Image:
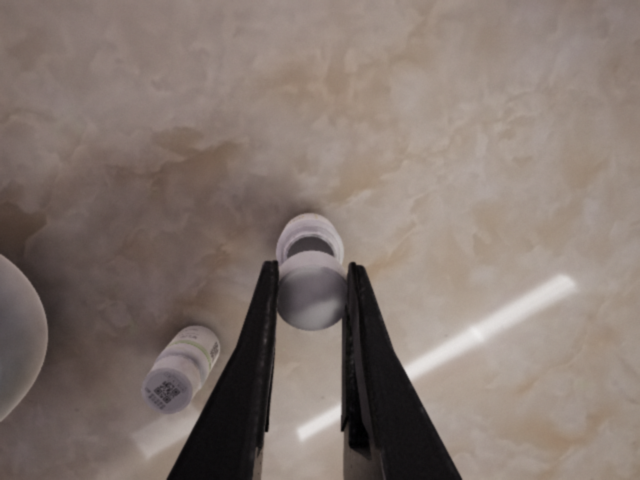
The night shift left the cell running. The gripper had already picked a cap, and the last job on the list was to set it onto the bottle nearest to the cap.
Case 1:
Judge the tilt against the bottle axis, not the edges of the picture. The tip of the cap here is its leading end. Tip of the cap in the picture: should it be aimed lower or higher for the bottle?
lower

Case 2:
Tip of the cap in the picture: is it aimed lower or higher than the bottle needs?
higher

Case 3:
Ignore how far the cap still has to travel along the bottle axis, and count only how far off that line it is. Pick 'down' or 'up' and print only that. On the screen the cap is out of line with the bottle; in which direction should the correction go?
up
